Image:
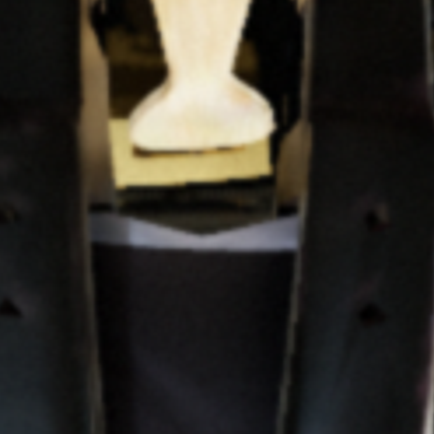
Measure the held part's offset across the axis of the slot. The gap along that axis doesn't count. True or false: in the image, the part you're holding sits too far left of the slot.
False
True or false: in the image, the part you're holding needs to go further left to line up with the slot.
True
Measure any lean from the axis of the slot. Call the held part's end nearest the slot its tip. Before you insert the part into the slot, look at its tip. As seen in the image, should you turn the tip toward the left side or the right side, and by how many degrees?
The left side, 12 degrees
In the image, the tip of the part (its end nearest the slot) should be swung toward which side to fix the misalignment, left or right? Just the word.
left
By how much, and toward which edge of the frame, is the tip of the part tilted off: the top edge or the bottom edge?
15° toward the bottom edge
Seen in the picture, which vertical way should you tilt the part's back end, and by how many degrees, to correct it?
Down, 15°
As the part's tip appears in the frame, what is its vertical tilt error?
Tip tilted down
